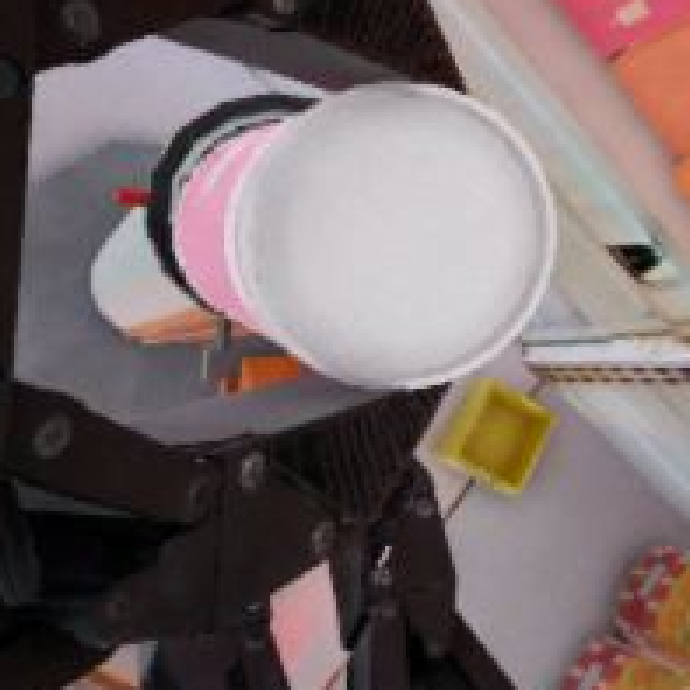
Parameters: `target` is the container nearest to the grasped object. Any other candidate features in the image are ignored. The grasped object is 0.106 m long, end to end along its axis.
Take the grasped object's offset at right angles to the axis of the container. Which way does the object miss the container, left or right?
left

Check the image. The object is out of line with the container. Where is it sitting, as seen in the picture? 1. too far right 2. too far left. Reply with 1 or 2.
2

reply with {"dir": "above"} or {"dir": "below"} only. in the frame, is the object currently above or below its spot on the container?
{"dir": "below"}

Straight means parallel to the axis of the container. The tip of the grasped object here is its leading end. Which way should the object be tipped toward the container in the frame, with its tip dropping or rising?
dropping

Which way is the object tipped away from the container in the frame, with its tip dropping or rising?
rising
